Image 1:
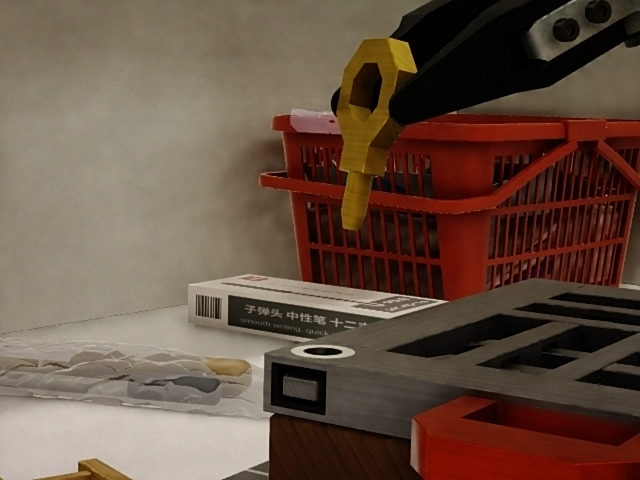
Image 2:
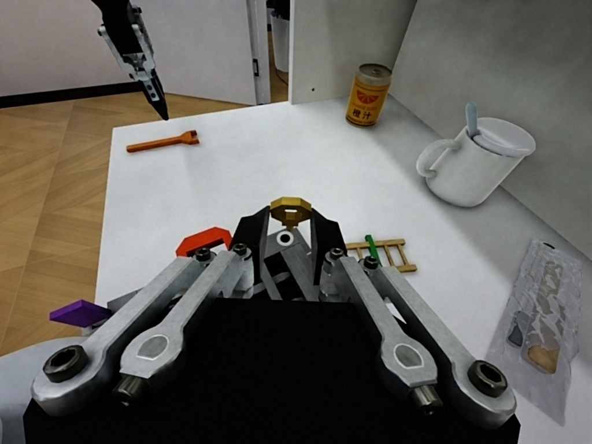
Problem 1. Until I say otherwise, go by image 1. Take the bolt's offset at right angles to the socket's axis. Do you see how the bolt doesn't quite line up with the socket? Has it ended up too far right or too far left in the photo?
It's ended up too far right.

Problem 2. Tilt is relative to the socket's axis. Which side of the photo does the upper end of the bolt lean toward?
The right.

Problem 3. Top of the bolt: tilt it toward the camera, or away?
Toward

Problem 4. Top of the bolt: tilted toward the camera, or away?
Away

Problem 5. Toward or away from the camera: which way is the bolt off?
Away from the camera
